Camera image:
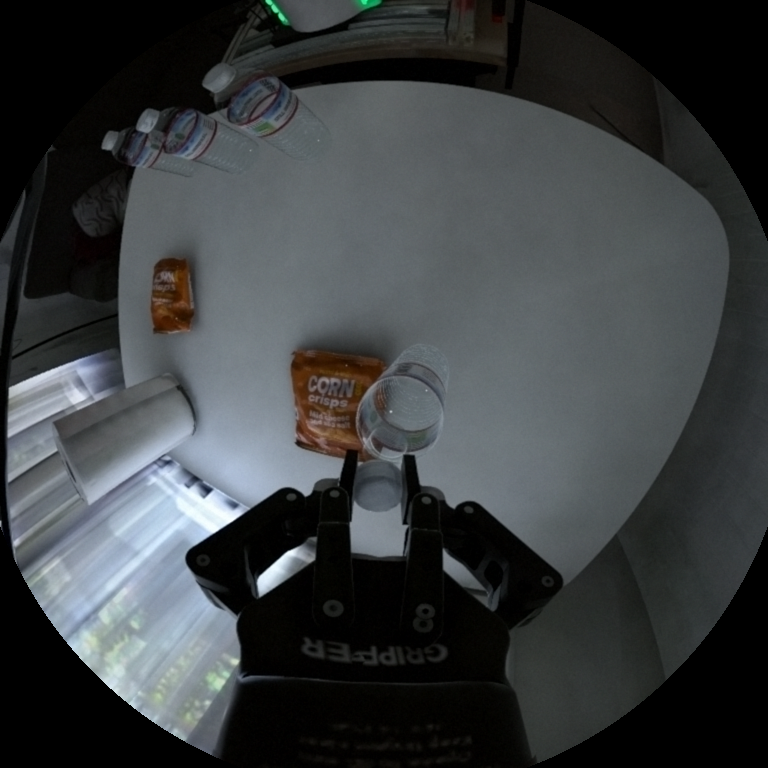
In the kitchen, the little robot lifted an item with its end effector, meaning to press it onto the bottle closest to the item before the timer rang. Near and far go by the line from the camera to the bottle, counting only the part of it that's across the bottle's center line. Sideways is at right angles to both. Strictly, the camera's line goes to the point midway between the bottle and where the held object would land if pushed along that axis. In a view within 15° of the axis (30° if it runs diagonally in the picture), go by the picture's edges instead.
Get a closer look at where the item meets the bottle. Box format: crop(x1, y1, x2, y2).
crop(320, 360, 450, 490)
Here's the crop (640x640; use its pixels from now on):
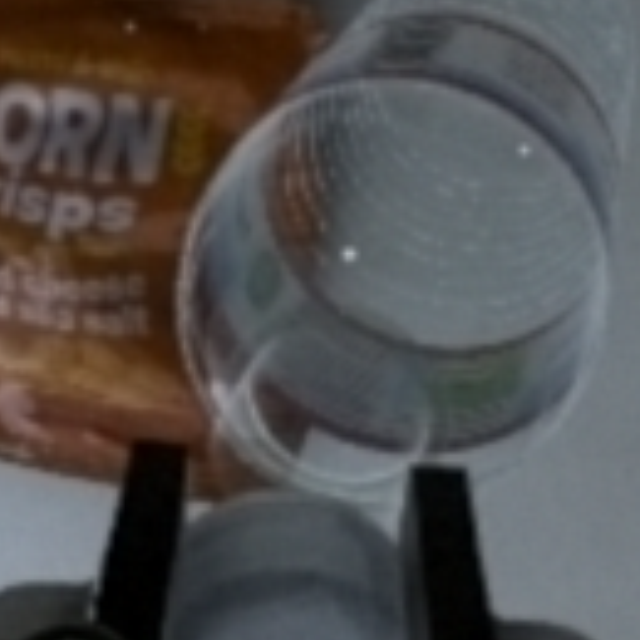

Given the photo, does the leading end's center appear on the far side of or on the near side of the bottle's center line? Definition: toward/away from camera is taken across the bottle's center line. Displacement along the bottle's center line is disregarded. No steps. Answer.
far side

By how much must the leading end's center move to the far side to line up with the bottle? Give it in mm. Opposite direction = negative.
-10.2

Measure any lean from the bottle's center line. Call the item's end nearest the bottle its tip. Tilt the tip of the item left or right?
Right

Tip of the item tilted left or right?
Left
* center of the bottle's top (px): x=334, y=412
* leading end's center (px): x=284, y=587
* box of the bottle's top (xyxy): [223, 308, 449, 508]
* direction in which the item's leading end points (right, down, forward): [-0.02, -0.33, 0.94]
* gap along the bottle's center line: 23.4 mm
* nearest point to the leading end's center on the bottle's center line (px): x=285, y=513
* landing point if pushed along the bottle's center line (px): x=332, y=481
